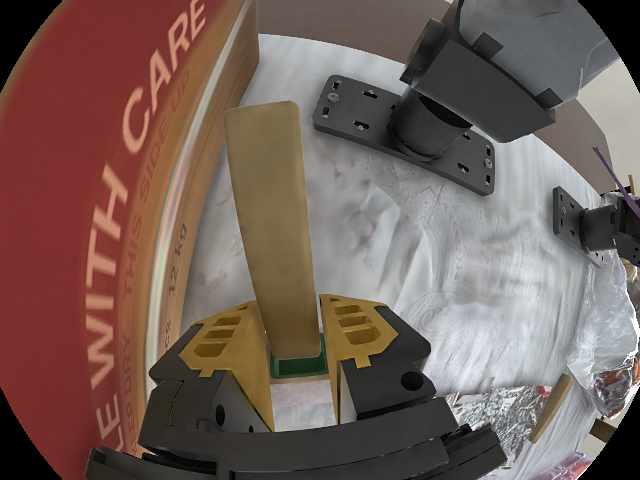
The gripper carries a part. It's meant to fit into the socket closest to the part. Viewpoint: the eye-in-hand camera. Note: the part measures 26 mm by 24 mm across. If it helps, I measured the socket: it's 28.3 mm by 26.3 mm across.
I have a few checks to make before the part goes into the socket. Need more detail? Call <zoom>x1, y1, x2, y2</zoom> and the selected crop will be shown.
<zoom>150, 170, 400, 420</zoom>
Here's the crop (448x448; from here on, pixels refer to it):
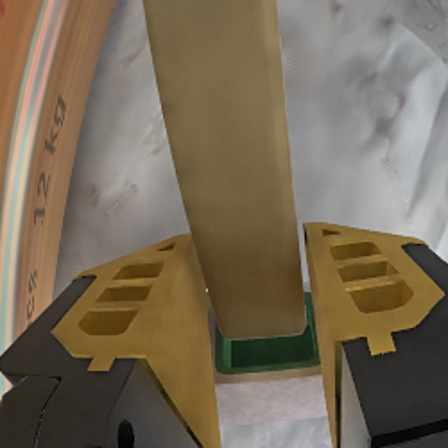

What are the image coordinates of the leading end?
[263, 312]

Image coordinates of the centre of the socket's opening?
[267, 330]

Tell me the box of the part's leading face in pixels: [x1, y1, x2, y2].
[223, 283, 306, 342]

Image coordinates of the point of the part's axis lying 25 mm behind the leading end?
[252, 254]

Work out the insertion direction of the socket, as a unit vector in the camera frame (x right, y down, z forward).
[0.06, 0.89, 0.44]

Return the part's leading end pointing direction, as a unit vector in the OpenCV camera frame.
[0.07, 0.90, 0.42]

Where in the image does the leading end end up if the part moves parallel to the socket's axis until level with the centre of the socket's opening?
[265, 321]

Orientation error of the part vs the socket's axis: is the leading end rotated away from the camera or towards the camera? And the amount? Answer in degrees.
2° towards

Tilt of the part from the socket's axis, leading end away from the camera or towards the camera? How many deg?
2° towards

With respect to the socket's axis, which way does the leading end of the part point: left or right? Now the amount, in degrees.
0°

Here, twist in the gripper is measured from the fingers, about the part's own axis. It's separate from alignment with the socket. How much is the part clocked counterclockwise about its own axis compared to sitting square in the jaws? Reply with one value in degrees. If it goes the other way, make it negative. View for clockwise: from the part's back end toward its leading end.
-2

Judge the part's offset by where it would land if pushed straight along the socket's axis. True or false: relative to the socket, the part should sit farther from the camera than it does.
False

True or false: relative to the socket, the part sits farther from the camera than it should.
True

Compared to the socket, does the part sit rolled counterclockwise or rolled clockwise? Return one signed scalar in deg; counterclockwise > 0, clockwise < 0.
-2
